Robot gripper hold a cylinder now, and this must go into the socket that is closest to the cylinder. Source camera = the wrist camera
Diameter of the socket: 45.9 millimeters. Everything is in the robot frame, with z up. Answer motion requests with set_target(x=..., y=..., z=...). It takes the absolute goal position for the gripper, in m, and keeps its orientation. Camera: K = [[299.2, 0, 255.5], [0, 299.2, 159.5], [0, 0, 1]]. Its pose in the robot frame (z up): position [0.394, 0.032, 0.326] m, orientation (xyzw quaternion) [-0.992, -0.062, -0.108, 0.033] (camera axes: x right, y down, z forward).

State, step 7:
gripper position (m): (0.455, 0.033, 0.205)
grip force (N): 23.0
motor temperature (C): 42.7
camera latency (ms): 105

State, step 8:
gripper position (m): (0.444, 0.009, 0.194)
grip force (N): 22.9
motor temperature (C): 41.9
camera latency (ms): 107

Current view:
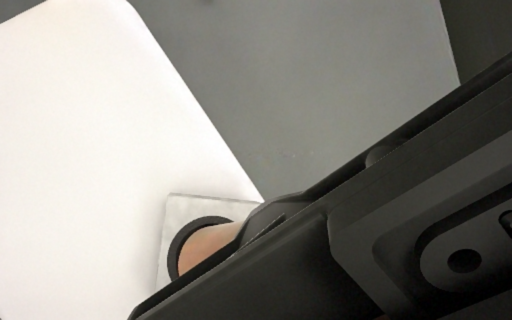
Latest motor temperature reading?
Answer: 41.9 C
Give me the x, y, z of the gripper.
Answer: (0.444, 0.009, 0.194)
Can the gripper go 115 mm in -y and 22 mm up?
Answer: set_target(x=0.444, y=-0.106, z=0.216)
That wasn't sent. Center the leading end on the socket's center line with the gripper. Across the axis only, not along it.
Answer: set_target(x=0.444, y=0.008, z=0.194)
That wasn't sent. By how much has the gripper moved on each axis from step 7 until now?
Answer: (-0.011, -0.024, -0.011)
